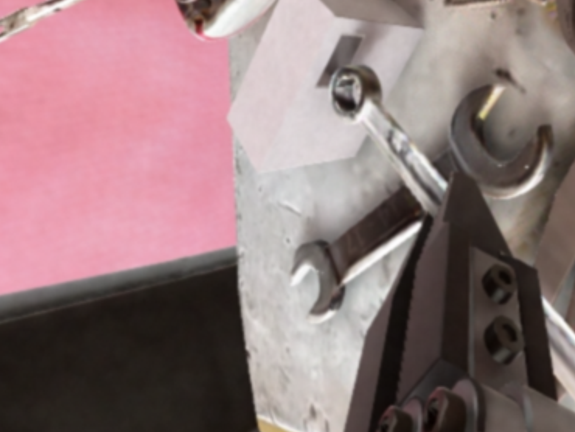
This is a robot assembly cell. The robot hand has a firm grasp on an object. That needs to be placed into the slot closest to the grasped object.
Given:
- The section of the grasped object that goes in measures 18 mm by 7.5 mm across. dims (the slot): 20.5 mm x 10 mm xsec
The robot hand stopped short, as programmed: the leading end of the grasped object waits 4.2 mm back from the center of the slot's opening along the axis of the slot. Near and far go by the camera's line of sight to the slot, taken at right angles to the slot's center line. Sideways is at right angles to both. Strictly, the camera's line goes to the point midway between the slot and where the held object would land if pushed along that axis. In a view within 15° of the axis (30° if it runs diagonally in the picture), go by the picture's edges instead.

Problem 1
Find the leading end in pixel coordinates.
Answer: (340, 75)

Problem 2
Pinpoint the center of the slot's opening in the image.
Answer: (340, 61)

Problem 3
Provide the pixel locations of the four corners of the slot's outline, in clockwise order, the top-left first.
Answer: (341, 34), (363, 37), (338, 86), (315, 86)

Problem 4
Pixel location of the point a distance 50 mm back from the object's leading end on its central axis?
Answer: (437, 192)

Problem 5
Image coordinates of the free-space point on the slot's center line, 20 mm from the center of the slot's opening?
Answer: (373, 98)

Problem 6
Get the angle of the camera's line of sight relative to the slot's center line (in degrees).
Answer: 50.9 degrees

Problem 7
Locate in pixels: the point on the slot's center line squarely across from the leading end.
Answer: (346, 68)

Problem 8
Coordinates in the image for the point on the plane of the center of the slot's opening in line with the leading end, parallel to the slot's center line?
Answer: (334, 68)

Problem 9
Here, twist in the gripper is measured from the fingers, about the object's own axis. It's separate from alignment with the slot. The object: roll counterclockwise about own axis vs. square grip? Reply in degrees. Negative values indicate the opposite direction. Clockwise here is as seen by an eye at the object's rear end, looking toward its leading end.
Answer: 6.0

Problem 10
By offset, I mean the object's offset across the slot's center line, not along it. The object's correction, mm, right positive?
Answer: 2.9 mm

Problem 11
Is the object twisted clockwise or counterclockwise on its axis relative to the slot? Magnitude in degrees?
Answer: Counterclockwise, 6.0 degrees

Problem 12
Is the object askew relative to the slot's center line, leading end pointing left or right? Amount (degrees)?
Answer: Right, 1.3 degrees

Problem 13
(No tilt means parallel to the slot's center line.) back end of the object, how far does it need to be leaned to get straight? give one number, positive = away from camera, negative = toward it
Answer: -2.1°

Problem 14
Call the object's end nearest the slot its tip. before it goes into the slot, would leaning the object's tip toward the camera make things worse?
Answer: yes

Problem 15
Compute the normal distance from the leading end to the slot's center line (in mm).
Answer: 3.0 mm

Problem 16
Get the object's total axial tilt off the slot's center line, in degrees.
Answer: 2.5 degrees
